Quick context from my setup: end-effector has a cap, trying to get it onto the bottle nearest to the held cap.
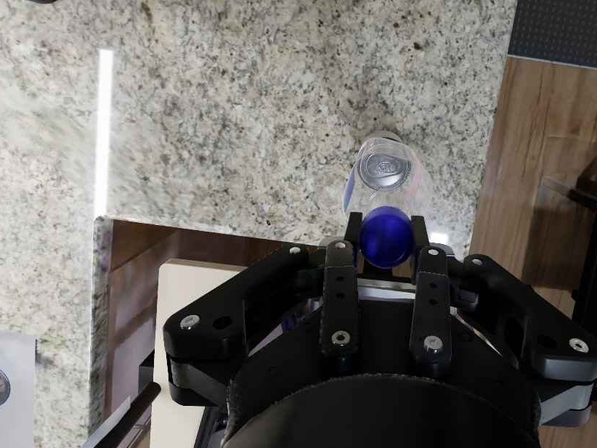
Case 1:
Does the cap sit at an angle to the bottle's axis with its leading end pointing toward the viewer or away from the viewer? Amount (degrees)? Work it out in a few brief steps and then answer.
Leading end at (386, 231)
20 mm back along its center line: (386, 243)
If it were straight, that would be at (387, 246)
The difference has a component of 2.4 px toward the viewer
At about 1.81 px/mm, that's 2.4 / 1.81 = 1.3 mm
Its tail end leans asin(1.3 / 20) = 4° that way, so its leading end points away from the viewer
Answer: 4° away

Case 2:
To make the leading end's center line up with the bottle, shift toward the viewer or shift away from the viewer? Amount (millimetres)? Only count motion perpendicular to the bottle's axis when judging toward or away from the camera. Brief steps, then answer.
Leading end at (386, 231), bottle at (390, 222)
Gap along the axis ≈ 10.0 mm
Pushed straight on, it lands at (386, 225)
Its miss has a component of 2.6 px away from the viewer
Scale that way ≈ 1.57 px/mm
Offset = 2.6 / 1.57 = 1.7 mm
Answer: 1.7 mm toward
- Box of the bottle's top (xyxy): [369, 202, 411, 242]
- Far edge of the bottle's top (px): (392, 242)
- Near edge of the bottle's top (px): (389, 202)
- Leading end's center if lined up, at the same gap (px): (391, 228)
